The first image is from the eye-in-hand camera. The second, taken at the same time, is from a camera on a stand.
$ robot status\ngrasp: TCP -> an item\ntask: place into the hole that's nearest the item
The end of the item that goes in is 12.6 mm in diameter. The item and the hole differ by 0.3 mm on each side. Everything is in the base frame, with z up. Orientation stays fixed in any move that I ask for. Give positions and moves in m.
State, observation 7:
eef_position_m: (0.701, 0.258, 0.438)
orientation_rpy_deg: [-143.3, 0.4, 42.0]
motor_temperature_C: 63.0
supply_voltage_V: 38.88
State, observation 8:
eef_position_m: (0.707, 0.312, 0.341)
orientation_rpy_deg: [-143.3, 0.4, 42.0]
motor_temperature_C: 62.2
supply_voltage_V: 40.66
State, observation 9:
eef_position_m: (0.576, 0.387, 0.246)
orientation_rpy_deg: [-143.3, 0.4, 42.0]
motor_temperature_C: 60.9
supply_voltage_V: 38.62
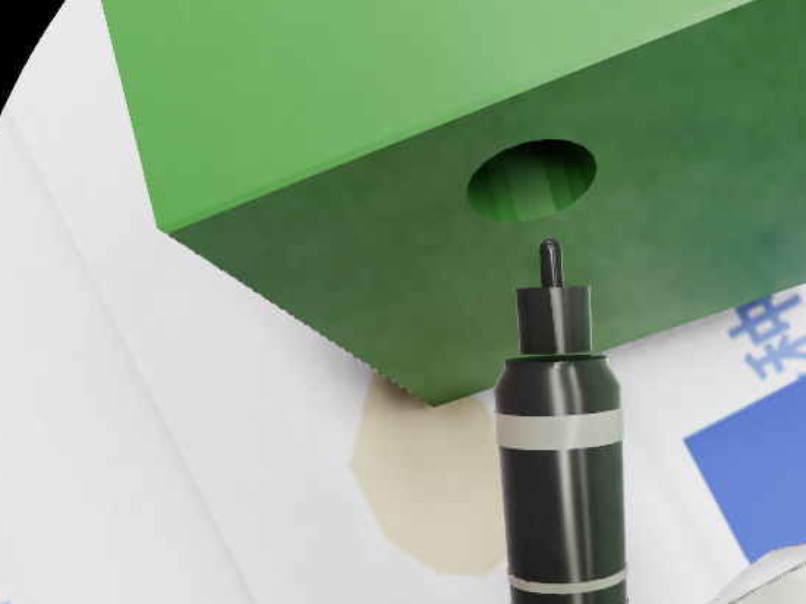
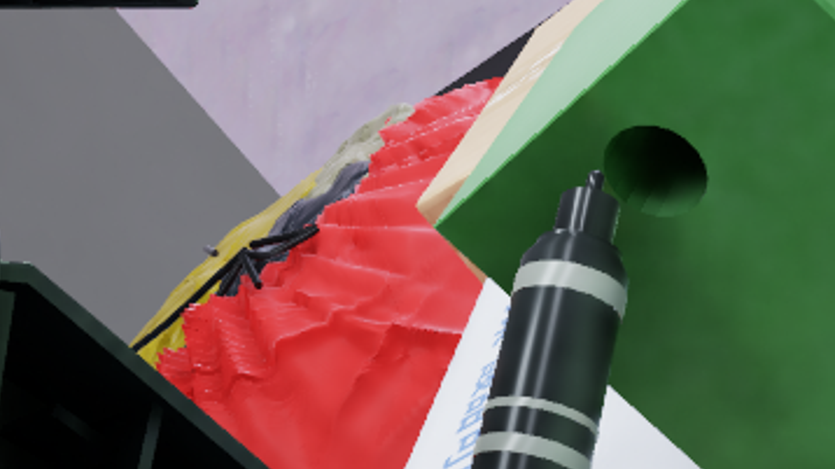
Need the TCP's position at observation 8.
(0.707, 0.312, 0.341)
